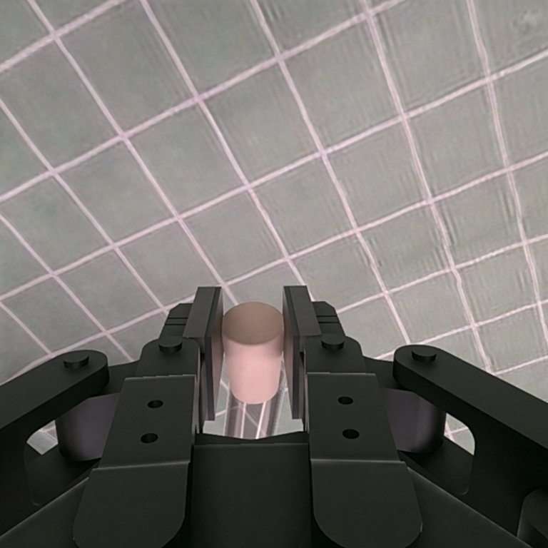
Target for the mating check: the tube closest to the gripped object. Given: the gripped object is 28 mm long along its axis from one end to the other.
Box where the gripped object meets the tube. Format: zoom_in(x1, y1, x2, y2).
zoom_in(170, 270, 340, 440)
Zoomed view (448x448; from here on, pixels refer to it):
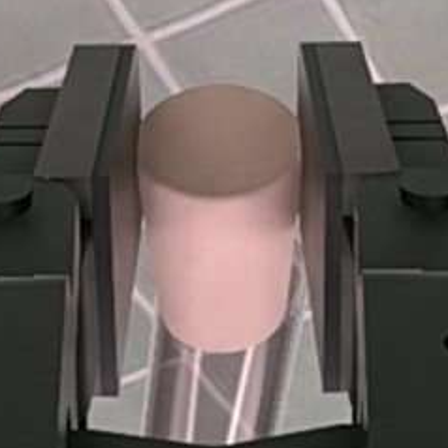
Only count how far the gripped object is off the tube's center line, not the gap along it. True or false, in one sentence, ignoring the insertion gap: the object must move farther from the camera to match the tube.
True, it must move farther from the camera.
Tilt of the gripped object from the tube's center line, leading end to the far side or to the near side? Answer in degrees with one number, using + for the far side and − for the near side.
+2
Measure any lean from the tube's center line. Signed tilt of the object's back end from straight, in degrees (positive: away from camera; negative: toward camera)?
-2°
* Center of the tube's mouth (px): (236, 263)
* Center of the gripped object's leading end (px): (223, 304)
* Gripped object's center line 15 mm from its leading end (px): (221, 219)
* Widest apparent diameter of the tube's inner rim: 136 px
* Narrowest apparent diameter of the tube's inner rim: 100 px
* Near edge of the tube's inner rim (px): (228, 315)
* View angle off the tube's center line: 43°
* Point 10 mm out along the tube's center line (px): (245, 208)
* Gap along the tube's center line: 1.2 mm
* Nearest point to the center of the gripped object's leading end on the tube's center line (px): (237, 257)
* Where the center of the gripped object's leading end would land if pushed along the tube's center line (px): (222, 310)
